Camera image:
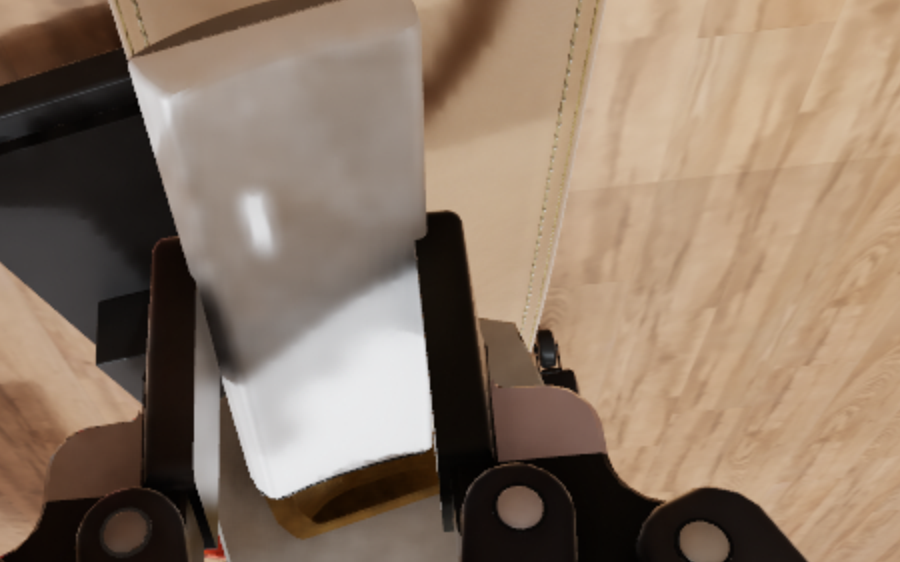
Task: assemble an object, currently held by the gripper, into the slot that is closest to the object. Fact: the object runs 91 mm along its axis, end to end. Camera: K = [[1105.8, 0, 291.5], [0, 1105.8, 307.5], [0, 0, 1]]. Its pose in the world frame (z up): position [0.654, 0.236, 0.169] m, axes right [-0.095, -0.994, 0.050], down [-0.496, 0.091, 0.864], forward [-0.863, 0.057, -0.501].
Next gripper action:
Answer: Tilt the object's rear end 8° to the near side, pivoting on its leading end. Move the object 7.5 mm right. Then push it straight in.
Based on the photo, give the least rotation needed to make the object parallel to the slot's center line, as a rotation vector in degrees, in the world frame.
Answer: [0, -8, -1]
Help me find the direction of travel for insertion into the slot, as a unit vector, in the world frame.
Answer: [-1.00, 0.00, 0.00]
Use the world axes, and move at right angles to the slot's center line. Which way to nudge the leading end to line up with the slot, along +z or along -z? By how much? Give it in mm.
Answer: -z, 1.0 mm
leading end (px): [343, 458]
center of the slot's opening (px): [387, 462]
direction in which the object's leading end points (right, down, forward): [0.12, 0.61, 0.79]
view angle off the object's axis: 30°
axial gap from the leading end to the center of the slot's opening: 5.8 mm
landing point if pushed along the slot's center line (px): [345, 471]
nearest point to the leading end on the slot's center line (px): [386, 449]
